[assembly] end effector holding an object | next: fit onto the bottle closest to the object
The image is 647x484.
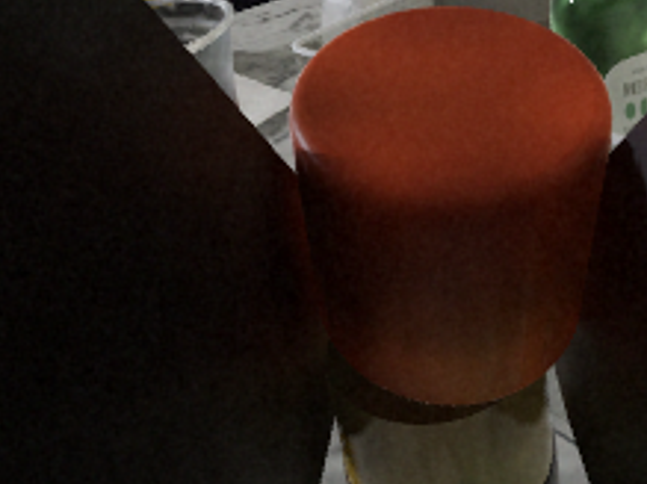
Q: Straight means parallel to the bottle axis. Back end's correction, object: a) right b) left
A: b

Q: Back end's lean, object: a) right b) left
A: a

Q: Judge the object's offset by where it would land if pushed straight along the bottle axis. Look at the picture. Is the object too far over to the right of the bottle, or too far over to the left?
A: right

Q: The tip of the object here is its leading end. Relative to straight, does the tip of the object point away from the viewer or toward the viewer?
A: away

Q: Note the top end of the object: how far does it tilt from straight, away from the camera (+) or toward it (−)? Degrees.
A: -12.9°

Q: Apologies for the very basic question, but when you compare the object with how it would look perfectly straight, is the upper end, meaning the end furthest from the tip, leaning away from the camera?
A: No
